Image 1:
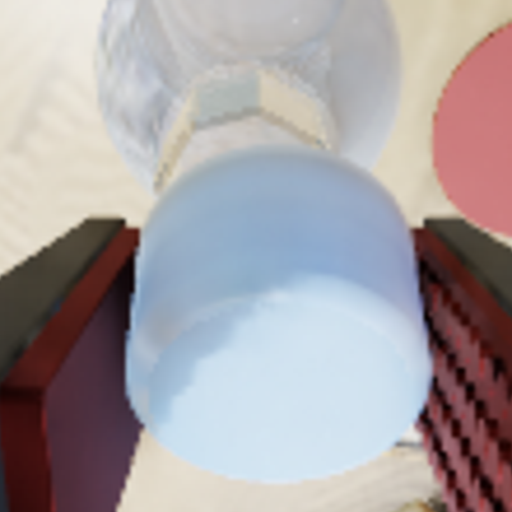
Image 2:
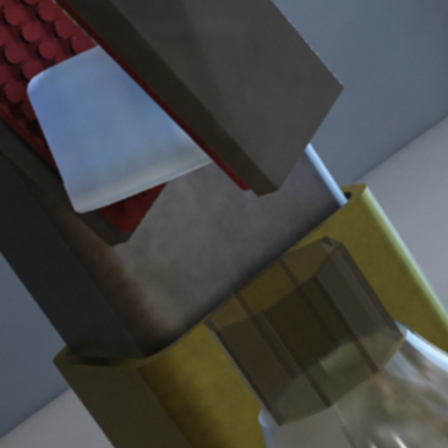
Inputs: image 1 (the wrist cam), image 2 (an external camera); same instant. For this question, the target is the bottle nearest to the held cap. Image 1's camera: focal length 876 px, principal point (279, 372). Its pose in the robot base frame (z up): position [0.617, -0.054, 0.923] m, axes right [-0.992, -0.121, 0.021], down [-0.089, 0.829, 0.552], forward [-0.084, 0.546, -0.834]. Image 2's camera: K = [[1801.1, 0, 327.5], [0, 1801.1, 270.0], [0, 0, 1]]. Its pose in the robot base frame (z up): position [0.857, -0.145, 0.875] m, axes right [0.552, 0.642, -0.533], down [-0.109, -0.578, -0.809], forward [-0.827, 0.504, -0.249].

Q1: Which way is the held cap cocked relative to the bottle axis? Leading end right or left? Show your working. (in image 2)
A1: Leading end at (171, 177)
10 mm back along its center line: (146, 118)
If it were straight, that would be at (135, 124)
The difference has a component of 12.1 px right
At about 6.39 px/mm, that's 12.1 / 6.39 = 1.9 mm
Its tail end leans asin(1.9 / 10) = 11° that way, so its leading end points left
Final answer: Left
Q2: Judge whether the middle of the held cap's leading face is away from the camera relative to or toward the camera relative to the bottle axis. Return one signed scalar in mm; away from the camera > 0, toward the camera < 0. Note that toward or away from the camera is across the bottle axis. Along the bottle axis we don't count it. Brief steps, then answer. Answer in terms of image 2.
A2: Image 2: leading end at (171, 177), bottle at (272, 283)
Image 1: leading end at (275, 256), bottle at (247, 198)
Let g be the gap along the axis, d the offset away from image 2's camera, and s the offset to the right in image 2
s ≈ -3.9 mm
In image 2 it looks 22.8 mm out along the axis: 0.97 g + 0.24 d = 22.8
In image 1 it looks 3.5 mm across the axis (right is positive): 0.83 d - 0.56 s = 3.5
Solving: g = 23.1 mm, d = 1.6 mm
Final answer: 1.6
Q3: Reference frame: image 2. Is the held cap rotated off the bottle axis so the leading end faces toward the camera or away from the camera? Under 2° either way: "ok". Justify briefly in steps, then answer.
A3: Leading end at (171, 177)
10 mm back along its center line: (146, 118)
If it were straight, that would be at (135, 124)
The difference has a component of 1.1 px away from the camera
At about 0.81 px/mm, that's 1.1 / 0.81 = 1.4 mm
Its tail end leans asin(1.4 / 10) = 8° that way, so its leading end points toward the camera
Final answer: Toward
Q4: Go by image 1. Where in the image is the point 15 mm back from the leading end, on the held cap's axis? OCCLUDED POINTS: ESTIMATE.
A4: (277, 347)
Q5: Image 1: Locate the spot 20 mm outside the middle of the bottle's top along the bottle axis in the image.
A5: (246, 262)
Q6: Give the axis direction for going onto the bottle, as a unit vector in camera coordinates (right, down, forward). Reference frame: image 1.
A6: [-0.02, -0.55, 0.83]
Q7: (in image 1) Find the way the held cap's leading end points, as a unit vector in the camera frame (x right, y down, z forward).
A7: [-0.02, -0.73, 0.68]
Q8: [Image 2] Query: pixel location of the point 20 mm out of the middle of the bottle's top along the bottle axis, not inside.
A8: (203, 180)
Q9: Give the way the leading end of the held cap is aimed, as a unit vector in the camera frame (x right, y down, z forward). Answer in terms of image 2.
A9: [0.38, 0.92, 0.11]
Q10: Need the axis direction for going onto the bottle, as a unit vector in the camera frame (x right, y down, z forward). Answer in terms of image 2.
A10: [0.53, 0.81, 0.25]
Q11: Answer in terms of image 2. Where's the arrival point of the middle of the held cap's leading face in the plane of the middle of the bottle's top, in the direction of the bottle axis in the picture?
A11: (250, 295)
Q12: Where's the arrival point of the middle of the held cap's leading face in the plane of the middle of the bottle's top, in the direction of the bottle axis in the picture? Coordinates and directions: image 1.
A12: (273, 184)
